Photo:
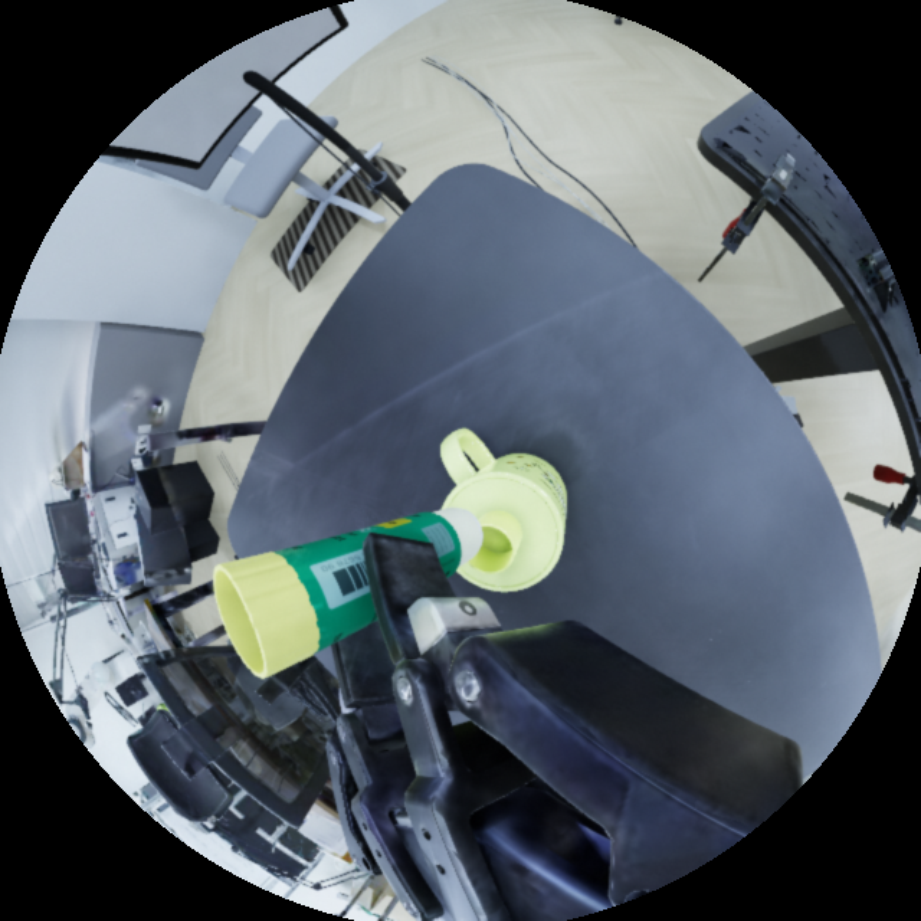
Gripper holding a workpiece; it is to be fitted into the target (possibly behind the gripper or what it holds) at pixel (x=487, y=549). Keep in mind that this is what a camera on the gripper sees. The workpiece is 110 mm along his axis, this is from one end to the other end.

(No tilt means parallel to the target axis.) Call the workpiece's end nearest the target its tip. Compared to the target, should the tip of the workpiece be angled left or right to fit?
Left.
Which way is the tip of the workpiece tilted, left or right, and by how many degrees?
Right, 11 degrees
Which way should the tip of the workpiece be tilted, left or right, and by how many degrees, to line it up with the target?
Left, 11 degrees
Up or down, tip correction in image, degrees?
Up 4°
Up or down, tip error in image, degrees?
Down 4°
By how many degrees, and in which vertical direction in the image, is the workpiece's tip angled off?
4° down
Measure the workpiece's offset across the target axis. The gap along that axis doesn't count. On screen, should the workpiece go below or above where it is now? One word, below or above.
below
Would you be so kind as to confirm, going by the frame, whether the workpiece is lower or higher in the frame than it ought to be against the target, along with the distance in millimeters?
Higher, 17.4 mm
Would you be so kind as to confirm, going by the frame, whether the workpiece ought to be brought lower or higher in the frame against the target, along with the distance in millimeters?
Lower, 17.4 mm
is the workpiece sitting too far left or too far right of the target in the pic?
too far left
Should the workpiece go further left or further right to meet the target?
right
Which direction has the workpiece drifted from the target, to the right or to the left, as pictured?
It has drifted to the left.
